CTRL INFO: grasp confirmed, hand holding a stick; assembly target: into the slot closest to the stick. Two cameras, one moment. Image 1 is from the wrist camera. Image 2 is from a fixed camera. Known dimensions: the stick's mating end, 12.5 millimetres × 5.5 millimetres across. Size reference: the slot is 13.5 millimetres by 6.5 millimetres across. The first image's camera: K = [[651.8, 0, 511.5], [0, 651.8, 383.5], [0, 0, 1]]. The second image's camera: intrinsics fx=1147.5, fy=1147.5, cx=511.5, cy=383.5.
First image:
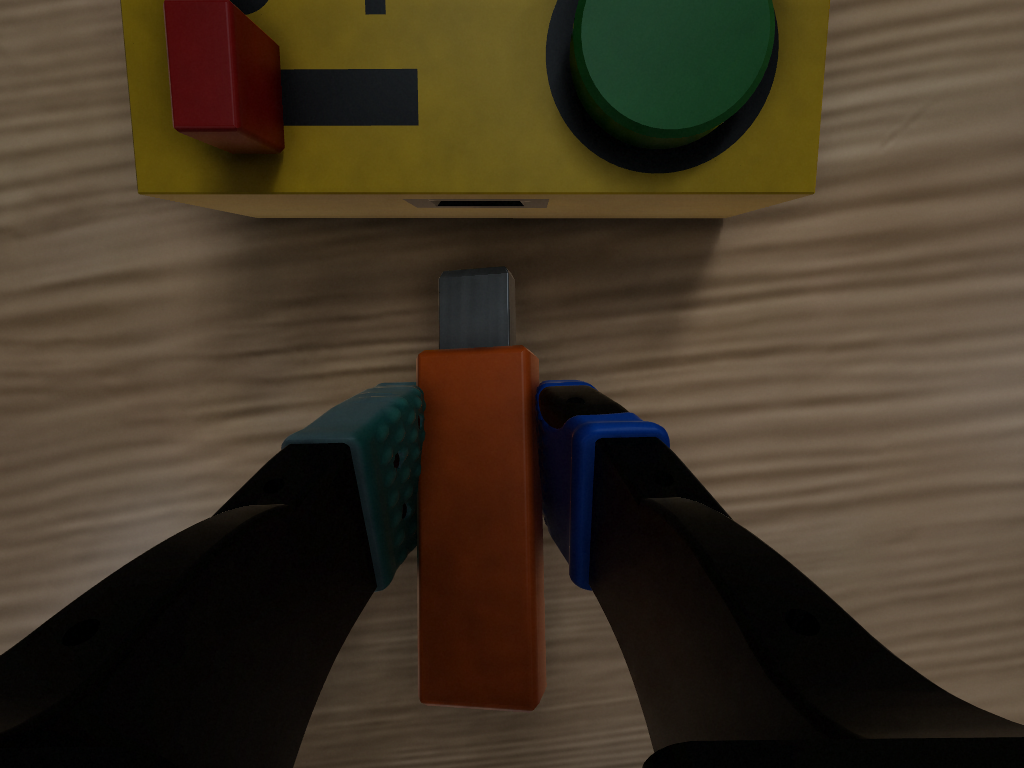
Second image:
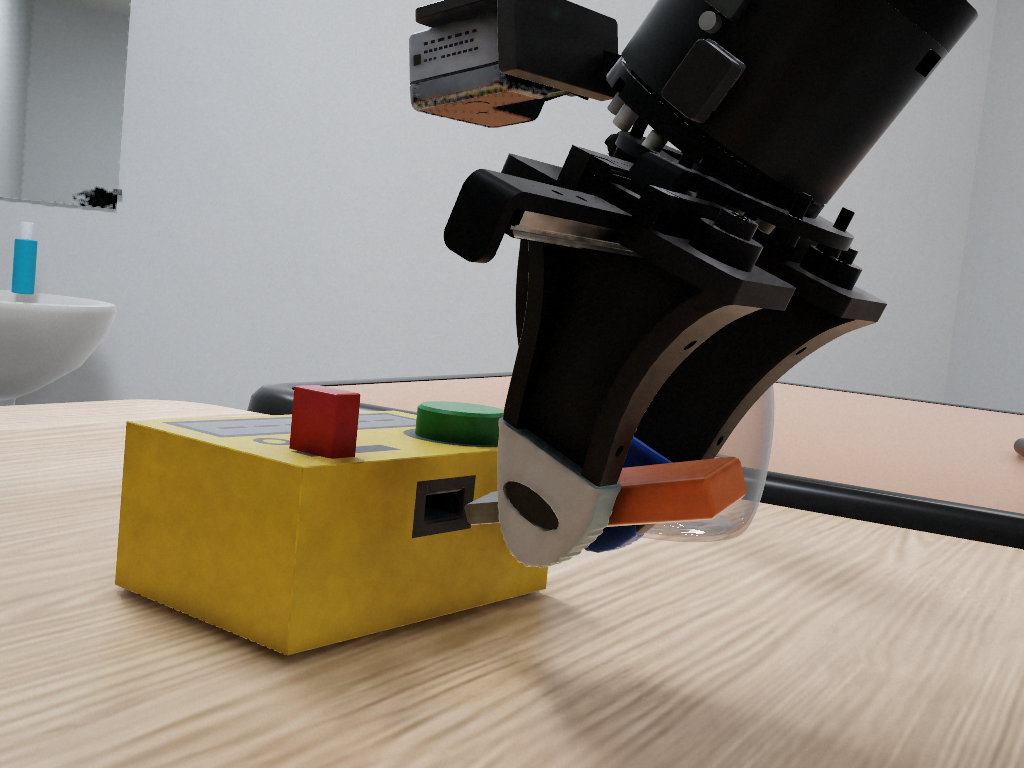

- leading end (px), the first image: (476, 271)
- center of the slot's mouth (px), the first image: (478, 203)
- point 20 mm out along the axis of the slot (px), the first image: (479, 318)
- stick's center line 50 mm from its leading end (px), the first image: (481, 563)
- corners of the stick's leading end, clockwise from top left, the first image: (437, 269), (508, 264), (515, 272), (447, 277)
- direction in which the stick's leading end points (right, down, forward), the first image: [-0.02, -1.00, 0.10]
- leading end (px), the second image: (477, 508)
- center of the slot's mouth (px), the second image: (444, 505)
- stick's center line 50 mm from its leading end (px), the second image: (644, 494)
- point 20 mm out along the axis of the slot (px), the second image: (503, 521)
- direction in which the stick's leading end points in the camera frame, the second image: [-0.80, 0.13, 0.58]
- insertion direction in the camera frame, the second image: [-0.79, -0.13, 0.60]
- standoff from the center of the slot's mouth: 12 mm
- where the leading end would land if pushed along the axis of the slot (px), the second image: (444, 499)
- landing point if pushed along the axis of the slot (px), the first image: (476, 202)

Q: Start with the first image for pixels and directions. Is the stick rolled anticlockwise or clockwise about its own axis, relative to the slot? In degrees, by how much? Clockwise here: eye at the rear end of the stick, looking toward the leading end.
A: anticlockwise, 11°

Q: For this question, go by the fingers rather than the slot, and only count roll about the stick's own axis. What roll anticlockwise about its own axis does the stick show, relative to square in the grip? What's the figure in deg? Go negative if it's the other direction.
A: 11

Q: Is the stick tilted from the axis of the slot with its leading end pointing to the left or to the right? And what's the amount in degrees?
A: 0°

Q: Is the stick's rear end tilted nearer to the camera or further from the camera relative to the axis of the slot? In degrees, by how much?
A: nearer, 15°

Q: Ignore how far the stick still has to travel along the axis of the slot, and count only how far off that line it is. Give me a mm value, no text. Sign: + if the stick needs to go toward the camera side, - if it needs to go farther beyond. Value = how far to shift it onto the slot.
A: -2

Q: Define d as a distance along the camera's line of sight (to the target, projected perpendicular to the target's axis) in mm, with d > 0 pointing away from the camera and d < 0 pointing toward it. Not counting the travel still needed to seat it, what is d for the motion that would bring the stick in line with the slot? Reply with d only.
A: 2
